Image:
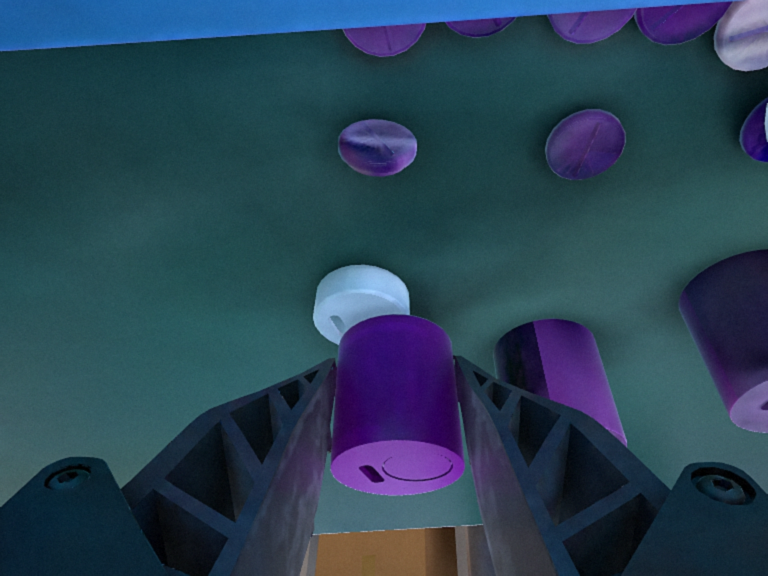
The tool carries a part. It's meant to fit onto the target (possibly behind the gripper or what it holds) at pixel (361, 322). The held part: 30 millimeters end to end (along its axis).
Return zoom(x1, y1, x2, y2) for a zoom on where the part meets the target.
zoom(250, 250, 550, 550)
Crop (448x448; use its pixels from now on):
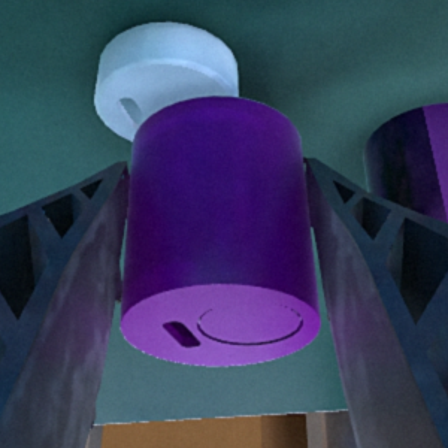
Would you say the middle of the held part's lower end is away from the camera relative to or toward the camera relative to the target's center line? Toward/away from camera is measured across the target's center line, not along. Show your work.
Leading end at (216, 148), target at (166, 107)
Gap along the axis ≈ 3.0 mm
Pushed straight on, it lands at (217, 133)
Its miss has a component of 23.9 px away from the camera
Scale that way ≈ 3.8 px/mm
Offset = 23.9 / 3.8 = 6.3 mm
=> away
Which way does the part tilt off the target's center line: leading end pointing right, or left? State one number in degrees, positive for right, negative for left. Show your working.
Leading end at (216, 148)
30 mm back along its center line: (220, 329)
If it were straight, that would be at (214, 328)
The difference has a component of 5.6 px right
At about 7.34 px/mm, that's 5.6 / 7.34 = 0.8 mm
Its back end leans asin(0.8 / 30) = 2° that way, so its leading end points left
=> -2
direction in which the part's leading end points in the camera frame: [0.00, -0.74, 0.67]
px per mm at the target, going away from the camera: 3.9
